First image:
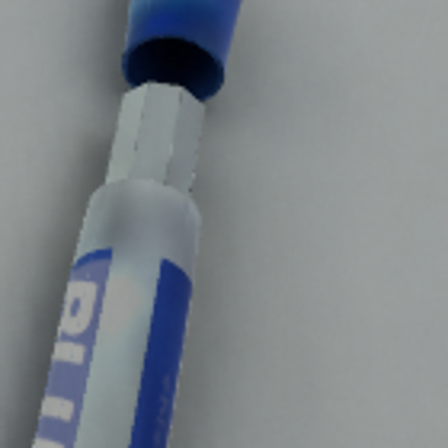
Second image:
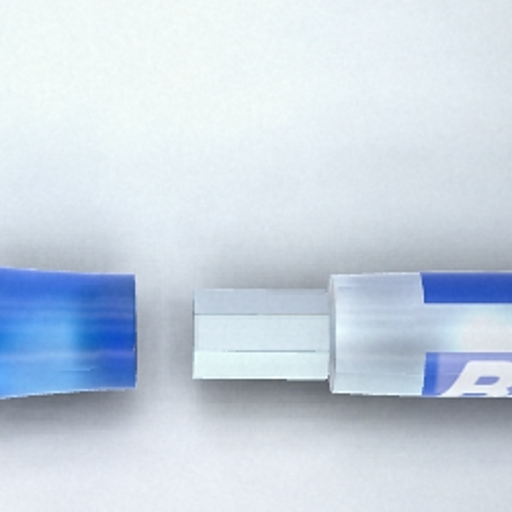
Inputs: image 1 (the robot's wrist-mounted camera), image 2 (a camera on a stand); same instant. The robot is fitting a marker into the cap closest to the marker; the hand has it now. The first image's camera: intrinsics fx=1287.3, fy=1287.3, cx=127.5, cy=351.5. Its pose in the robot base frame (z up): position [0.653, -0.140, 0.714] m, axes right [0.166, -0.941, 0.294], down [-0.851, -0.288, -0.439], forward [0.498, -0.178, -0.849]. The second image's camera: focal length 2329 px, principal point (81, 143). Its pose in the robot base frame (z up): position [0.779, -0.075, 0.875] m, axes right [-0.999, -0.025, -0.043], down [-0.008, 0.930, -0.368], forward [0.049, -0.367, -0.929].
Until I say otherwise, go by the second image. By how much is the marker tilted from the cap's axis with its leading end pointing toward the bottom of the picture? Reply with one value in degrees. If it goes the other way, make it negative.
0
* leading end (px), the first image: (163, 111)
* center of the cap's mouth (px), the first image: (173, 71)
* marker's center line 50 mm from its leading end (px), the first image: (107, 407)
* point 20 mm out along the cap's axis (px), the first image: (154, 175)
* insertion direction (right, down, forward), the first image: [0.15, -0.86, 0.49]
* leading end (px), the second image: (193, 333)
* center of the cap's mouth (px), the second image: (135, 331)
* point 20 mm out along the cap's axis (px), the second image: (281, 330)
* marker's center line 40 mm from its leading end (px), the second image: (487, 334)
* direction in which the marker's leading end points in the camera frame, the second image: [-1.00, 0.00, 0.04]
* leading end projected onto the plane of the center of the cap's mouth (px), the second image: (135, 334)
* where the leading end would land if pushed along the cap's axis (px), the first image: (170, 71)
